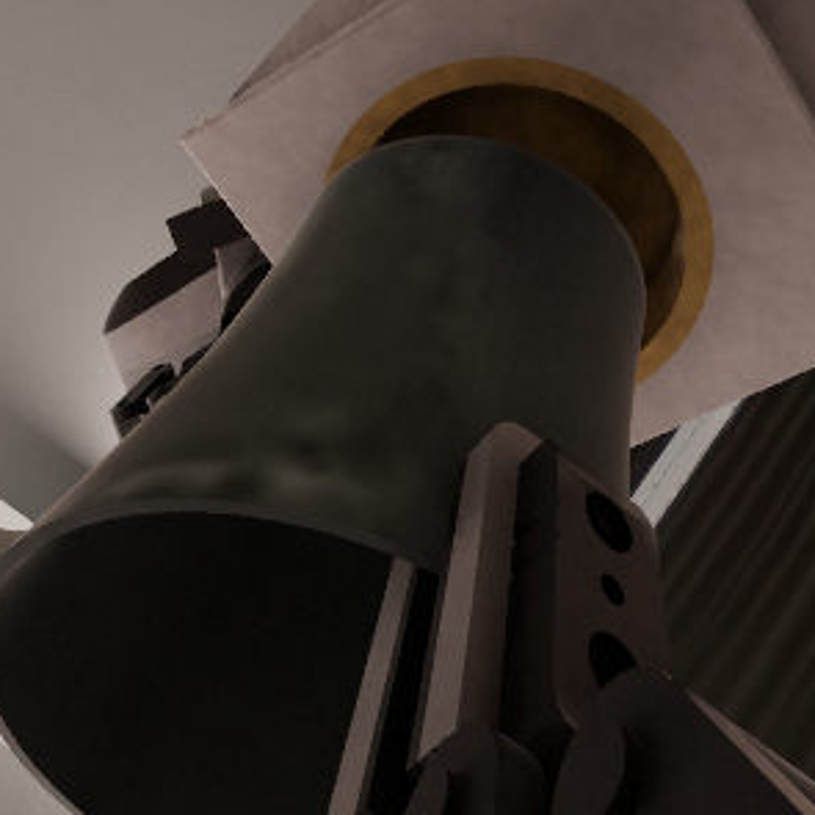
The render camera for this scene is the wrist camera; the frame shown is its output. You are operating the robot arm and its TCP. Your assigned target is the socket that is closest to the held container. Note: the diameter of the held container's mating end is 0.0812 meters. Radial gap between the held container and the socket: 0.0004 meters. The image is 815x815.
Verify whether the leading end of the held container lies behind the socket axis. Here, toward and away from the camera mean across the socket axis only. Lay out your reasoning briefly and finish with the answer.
Leading end at [468, 284], socket at [511, 247]
Gap along the axis ≈ 8.1 mm
Pushed straight in, it lands at [474, 266]
Its miss has a component of 28.3 px away from the viewer
Scale that way ≈ 3.69 px/mm
Offset = 28.3 / 3.69 = 7.7 mm
Answer: Yes
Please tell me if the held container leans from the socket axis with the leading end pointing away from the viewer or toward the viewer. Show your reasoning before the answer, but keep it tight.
Leading end at [468, 284]
50 mm back along its center line: [410, 466]
If it were straight, that would be at [420, 440]
The difference has a component of 30.2 px away from the viewer
At about 4.6 px/mm, that's 30.2 / 4.6 = 6.6 mm
Its rear end leans asin(6.6 / 50) = 8° that way, so its leading end points toward the viewer
Answer: Toward
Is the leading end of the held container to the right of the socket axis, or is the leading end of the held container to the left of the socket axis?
Left
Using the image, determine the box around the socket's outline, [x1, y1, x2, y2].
[344, 84, 686, 393]
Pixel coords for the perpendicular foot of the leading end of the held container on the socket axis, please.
[507, 265]
